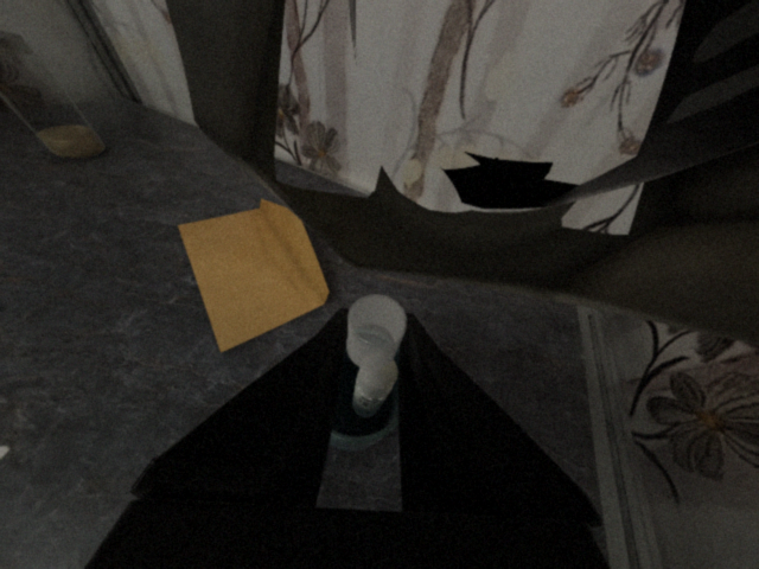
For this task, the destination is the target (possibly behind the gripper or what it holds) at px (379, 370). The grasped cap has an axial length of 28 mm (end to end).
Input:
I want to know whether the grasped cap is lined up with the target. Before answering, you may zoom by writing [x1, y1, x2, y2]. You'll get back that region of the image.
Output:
[310, 290, 430, 410]
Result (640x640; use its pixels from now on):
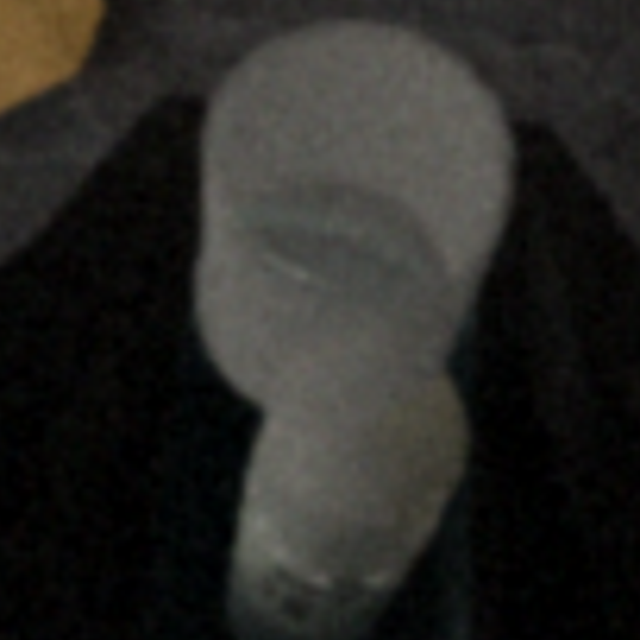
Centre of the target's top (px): (370, 427)
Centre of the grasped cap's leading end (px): (329, 292)
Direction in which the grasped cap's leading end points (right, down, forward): [-0.12, 0.62, 0.77]
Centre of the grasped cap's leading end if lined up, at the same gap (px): (404, 342)
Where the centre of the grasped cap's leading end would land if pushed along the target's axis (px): (305, 383)
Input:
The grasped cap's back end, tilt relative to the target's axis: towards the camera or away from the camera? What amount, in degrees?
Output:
0.8° towards
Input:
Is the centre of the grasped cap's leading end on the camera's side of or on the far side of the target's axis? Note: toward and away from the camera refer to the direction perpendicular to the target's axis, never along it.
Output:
Far side
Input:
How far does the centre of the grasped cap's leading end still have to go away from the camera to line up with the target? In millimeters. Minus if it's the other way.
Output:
-2.1
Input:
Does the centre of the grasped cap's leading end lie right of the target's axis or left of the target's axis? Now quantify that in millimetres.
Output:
8.3 mm left
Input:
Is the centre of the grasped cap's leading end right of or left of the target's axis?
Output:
Left
